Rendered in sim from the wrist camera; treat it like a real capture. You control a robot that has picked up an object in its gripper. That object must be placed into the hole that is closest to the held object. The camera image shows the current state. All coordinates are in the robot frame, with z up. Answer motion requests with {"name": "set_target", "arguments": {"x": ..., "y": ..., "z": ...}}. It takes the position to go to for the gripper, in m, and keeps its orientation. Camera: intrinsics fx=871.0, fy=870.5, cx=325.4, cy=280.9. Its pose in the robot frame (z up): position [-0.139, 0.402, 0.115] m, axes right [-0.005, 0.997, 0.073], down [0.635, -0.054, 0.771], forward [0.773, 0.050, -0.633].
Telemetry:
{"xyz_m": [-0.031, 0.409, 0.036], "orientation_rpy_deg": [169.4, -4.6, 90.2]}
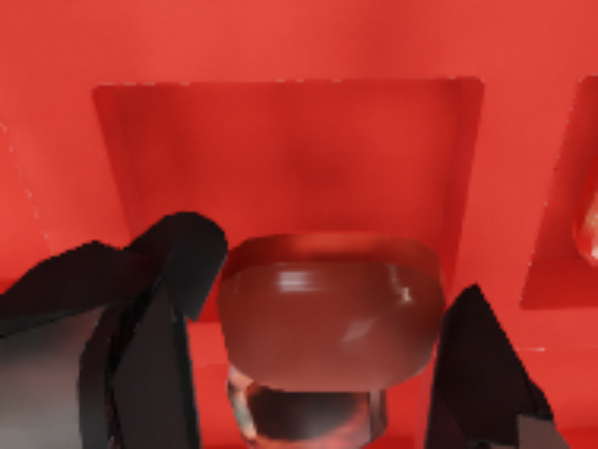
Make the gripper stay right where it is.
{"name": "set_target", "arguments": {"x": -0.031, "y": 0.409, "z": 0.036}}
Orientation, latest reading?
[169.4, -4.6, 90.2]
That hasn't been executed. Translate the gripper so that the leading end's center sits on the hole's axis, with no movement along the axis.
{"name": "set_target", "arguments": {"x": -0.040, "y": 0.405, "z": 0.036}}
